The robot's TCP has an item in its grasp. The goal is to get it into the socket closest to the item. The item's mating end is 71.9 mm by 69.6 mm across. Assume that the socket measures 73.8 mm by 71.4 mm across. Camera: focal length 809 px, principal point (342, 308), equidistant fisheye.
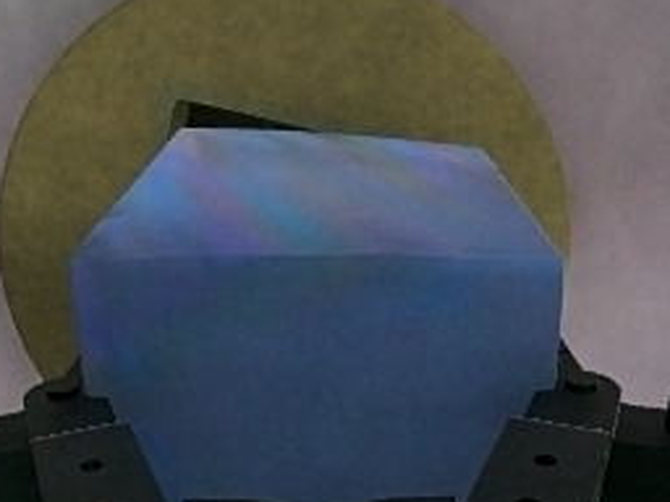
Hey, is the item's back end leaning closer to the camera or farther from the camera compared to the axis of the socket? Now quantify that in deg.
1° farther

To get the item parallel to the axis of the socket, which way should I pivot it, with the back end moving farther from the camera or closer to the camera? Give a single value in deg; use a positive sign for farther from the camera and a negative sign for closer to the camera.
-1

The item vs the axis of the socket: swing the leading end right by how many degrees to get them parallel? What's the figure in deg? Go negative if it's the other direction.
0

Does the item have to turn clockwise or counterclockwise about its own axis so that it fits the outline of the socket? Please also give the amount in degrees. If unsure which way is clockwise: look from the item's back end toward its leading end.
11° clockwise

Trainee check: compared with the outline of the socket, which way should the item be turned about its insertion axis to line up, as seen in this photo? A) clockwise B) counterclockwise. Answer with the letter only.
A

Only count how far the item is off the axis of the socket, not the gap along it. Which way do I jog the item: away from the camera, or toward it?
away

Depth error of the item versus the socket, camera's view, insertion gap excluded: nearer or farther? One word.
nearer

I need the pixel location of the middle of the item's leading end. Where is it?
(329, 286)

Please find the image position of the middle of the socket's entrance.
(277, 260)

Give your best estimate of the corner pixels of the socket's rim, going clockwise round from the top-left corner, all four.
(176, 98), (442, 160), (371, 406), (130, 353)

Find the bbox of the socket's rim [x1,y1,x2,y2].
[130, 98, 442, 406]

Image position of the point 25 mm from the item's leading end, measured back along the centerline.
(328, 328)

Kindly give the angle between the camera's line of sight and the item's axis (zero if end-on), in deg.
20

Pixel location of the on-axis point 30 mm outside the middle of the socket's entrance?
(269, 298)

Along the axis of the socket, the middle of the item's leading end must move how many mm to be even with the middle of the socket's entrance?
31.7 mm

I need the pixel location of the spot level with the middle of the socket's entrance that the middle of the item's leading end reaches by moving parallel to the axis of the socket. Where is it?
(329, 247)
